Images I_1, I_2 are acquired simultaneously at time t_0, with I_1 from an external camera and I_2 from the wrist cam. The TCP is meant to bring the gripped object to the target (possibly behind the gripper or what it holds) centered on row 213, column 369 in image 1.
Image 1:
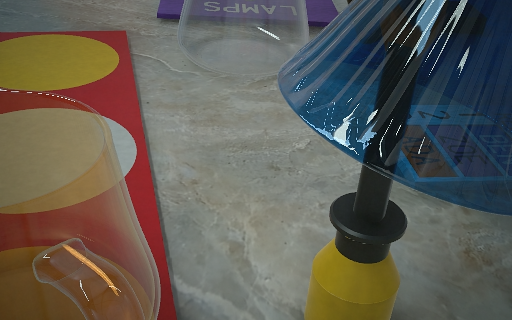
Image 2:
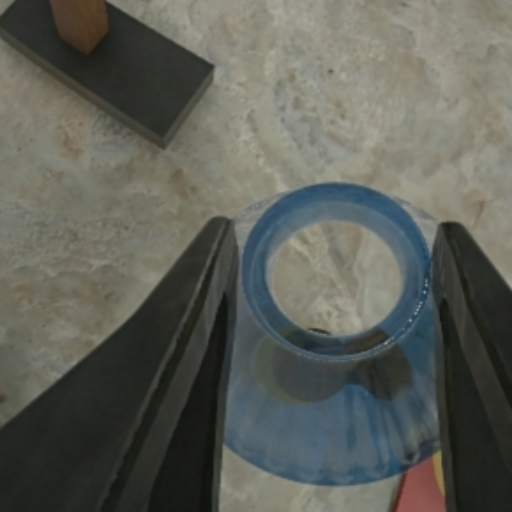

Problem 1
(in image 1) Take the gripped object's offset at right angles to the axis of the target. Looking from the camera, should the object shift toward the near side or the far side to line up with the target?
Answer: Far side

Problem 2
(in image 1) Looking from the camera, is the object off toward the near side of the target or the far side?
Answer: Near side

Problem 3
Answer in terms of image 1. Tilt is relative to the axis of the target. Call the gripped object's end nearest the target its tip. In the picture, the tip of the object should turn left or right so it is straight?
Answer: right

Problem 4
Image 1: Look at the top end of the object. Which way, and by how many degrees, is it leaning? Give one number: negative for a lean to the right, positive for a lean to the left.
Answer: -12.0°

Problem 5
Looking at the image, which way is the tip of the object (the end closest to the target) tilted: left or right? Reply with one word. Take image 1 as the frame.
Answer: left

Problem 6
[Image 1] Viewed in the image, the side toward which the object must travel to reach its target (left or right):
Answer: Left

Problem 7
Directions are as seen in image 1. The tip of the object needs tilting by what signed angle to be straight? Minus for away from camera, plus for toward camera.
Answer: -7.4°
